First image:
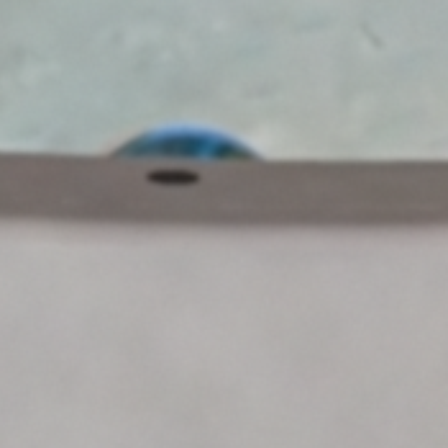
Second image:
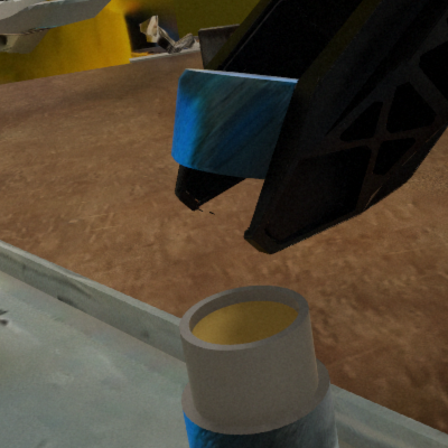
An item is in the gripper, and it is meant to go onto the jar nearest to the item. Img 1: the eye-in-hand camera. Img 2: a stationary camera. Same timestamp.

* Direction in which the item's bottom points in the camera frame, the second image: [-0.11, 0.99, 0.11]
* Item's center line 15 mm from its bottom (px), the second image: (258, 94)
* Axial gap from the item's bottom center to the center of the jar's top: 29 mm
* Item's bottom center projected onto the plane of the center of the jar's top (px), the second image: (270, 291)

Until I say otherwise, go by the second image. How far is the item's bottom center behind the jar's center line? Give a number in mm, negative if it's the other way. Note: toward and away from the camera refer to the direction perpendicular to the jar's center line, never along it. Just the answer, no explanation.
9

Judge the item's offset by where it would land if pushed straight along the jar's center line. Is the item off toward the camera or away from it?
away

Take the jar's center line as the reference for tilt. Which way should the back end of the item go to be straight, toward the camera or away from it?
Toward the camera, by 7.7°.

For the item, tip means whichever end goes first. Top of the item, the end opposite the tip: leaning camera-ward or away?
Away
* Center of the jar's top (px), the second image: (244, 315)
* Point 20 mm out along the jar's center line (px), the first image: (150, 185)
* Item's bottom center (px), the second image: (251, 166)
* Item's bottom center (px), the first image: (184, 238)
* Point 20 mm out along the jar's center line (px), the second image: (229, 225)
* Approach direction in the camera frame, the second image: [0.13, 0.96, 0.26]

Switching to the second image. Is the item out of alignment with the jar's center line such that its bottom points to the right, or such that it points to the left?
Left

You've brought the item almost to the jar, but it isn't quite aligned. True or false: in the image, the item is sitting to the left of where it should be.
False
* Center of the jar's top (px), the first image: (154, 203)
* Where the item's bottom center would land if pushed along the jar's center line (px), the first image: (185, 256)
